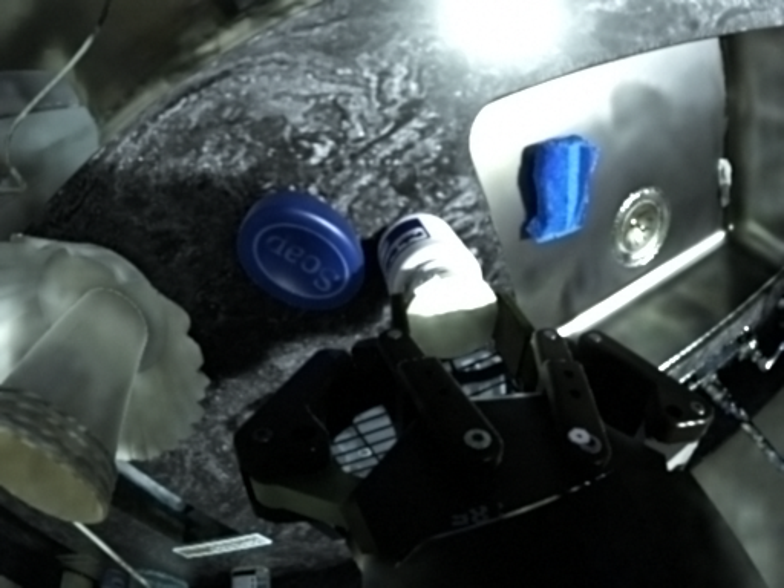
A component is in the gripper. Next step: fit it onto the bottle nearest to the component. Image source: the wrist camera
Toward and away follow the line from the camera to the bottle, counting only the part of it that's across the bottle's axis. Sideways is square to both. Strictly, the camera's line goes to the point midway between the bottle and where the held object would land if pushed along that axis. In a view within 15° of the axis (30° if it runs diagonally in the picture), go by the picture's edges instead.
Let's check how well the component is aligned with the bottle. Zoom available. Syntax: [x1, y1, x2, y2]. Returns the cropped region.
[350, 230, 510, 390]
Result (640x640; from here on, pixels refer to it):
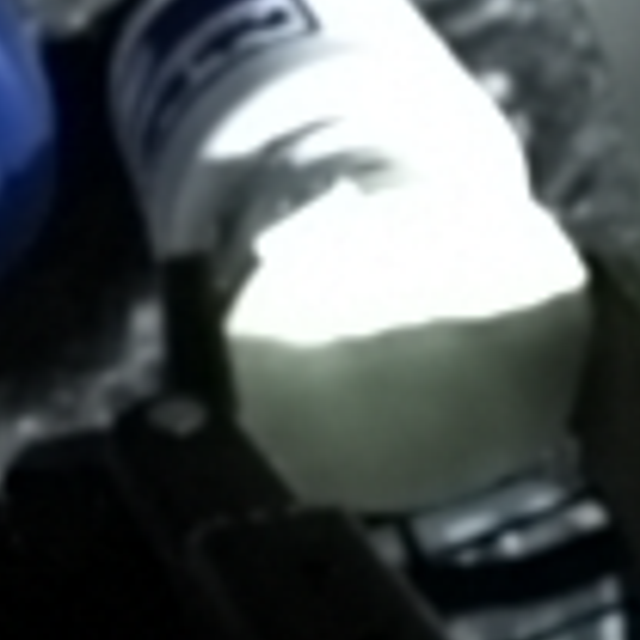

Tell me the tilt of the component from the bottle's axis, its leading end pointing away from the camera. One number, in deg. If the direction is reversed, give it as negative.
5

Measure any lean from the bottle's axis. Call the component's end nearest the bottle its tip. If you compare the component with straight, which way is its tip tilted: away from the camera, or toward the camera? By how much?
Away from the camera, 5 degrees

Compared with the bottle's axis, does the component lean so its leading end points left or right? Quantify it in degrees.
Right, 6 degrees
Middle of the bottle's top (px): (382, 295)
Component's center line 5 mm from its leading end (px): (405, 354)
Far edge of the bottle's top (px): (437, 395)
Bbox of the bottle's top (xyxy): [231, 158, 526, 417]
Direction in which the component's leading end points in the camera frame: [-0.04, -0.50, 0.86]
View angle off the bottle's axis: 38 degrees
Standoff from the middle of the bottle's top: 8 mm
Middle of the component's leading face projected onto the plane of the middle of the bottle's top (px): (378, 294)
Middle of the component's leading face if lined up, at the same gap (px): (402, 331)
